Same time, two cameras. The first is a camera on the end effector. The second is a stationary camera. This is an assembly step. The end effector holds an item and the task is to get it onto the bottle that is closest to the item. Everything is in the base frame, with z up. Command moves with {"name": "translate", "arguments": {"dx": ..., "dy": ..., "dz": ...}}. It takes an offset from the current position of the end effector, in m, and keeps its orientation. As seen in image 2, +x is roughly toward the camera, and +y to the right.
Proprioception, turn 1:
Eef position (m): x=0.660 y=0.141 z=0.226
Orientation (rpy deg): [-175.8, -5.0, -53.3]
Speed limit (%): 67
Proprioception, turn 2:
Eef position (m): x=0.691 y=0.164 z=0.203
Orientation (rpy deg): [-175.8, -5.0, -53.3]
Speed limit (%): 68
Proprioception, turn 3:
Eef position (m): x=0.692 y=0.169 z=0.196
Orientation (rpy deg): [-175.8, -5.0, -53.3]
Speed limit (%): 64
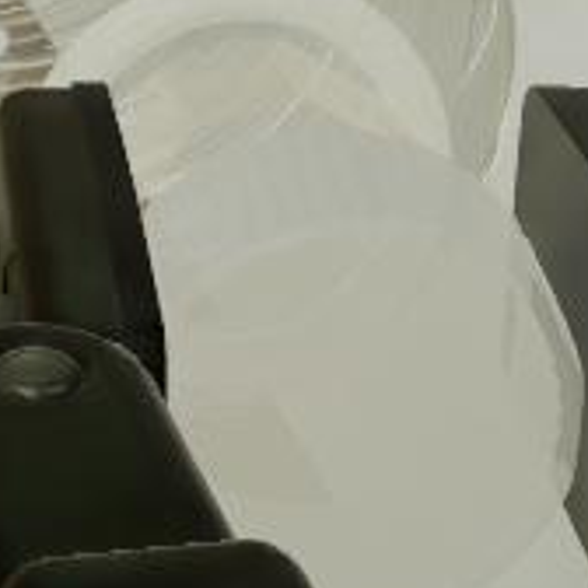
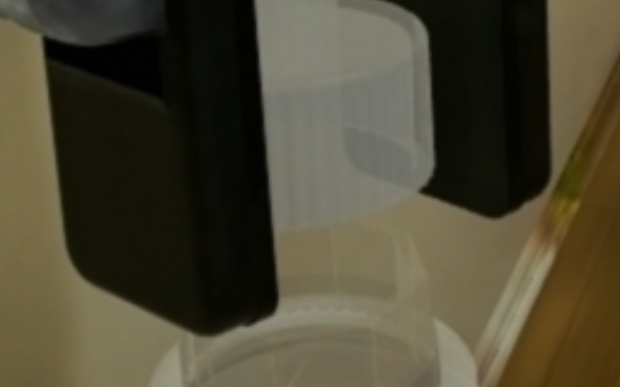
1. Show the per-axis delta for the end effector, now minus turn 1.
x=0.032 y=0.028 z=-0.030
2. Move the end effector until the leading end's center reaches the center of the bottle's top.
{"name": "translate", "arguments": {"dx": 0.002, "dy": 0.002, "dz": -0.010}}
